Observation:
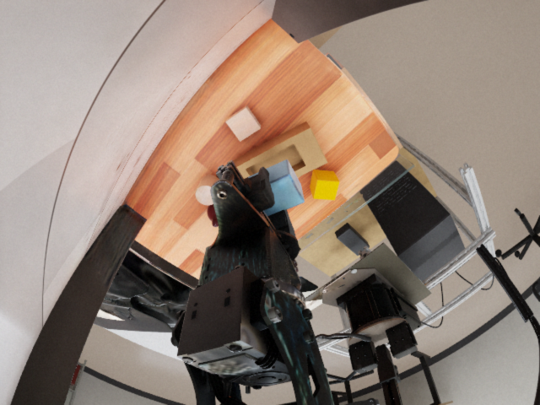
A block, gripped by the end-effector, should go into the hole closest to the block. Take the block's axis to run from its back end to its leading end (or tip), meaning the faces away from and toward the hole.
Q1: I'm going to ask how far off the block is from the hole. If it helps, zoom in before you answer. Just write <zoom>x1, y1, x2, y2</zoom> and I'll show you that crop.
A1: <zoom>180, 90, 360, 270</zoom>
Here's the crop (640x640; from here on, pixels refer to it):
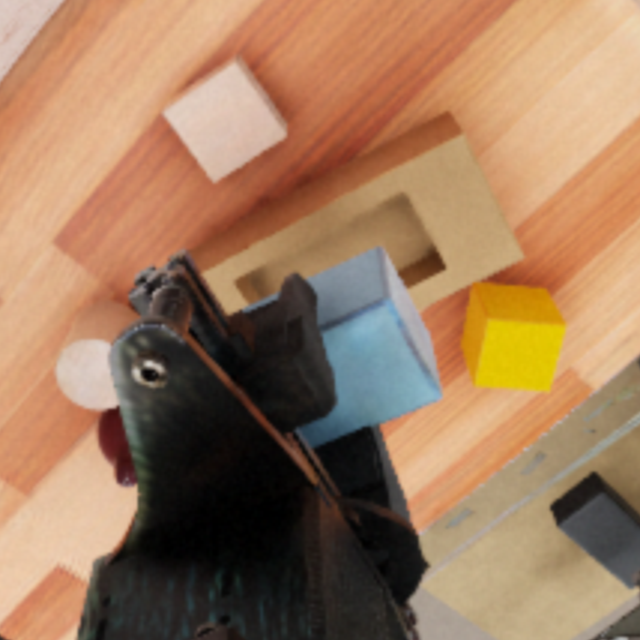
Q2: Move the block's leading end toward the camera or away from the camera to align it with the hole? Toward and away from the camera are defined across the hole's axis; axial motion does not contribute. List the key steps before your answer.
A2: Leading end at (295, 340), hole at (340, 274)
Gap along the axis ≈ 74.0 mm
Pushed straight in, it lands at (294, 229)
Its miss has a component of 48.2 px toward the camera
Scale that way ≈ 2.85 px/mm
Offset = 48.2 / 2.85 = 16.9 mm
Answer: away
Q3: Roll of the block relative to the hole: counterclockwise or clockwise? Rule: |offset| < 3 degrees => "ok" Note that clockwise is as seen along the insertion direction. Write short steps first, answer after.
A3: Across its leading end, its midline runs from (190, 388) to (408, 290)
Matched to the hole, that would run from (193, 391) to (405, 286)
So it's rolled about 2° clockwise
Answer: ok
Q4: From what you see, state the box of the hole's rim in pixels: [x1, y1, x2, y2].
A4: [232, 189, 447, 353]
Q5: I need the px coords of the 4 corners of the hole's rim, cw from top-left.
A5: (232, 281), (405, 189), (447, 269), (280, 353)
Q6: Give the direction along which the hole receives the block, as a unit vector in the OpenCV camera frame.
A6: [-0.03, -0.54, 0.84]
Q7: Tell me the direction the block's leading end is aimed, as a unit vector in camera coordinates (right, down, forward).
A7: [0.00, -0.55, 0.84]
